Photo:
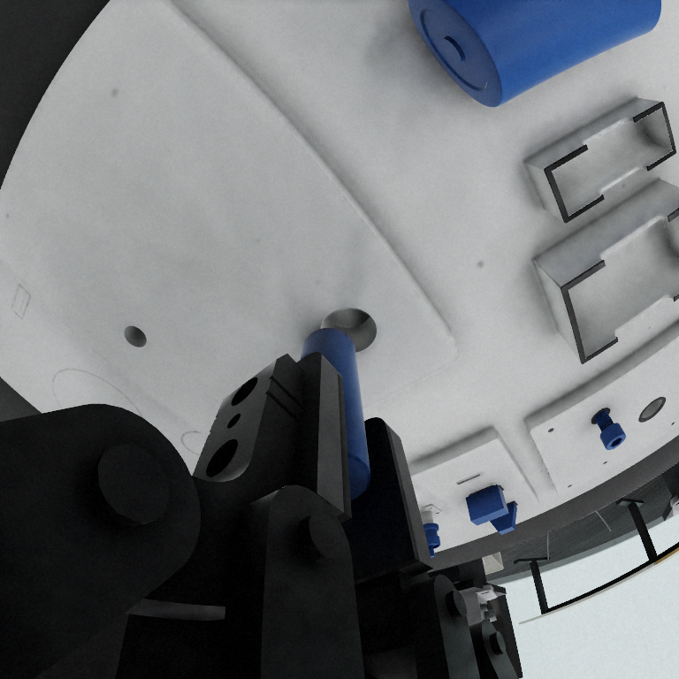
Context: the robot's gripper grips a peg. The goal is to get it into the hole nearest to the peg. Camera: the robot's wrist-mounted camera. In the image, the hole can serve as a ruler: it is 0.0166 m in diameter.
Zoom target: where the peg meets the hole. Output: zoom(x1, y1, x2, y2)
zoom(220, 260, 400, 440)
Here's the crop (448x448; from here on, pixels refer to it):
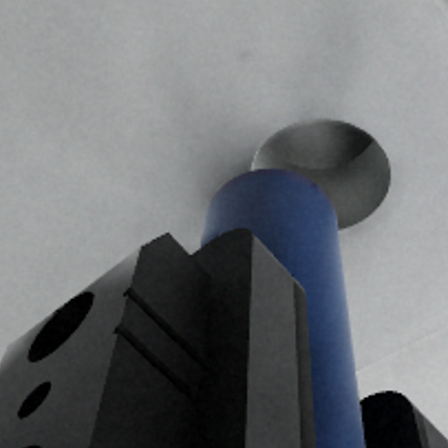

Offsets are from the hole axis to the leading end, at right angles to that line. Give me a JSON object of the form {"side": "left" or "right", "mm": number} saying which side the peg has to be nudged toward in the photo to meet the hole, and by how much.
{"side": "right", "mm": 6.0}

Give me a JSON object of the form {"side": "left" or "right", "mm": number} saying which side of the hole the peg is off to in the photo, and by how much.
{"side": "left", "mm": 6.0}

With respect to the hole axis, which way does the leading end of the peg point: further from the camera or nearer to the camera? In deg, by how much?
further, 11°

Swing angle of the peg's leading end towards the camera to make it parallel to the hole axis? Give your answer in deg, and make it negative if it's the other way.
+11

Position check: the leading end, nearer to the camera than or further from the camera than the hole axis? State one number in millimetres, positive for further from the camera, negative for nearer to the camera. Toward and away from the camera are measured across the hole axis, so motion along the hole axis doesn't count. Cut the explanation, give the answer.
+3.9

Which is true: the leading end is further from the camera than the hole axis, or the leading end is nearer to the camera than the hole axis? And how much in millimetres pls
further, 3.9 mm
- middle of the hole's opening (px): x=320, y=178
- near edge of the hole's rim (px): x=321, y=119
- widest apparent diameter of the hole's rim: 139 px
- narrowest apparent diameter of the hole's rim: 111 px
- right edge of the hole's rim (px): x=390, y=178
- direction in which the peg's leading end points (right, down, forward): [-0.02, -0.45, 0.89]
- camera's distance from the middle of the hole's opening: 10.5 cm
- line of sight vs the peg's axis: 29°
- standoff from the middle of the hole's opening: 4.4 mm
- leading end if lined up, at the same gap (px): x=321, y=201
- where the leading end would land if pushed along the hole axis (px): x=271, y=204
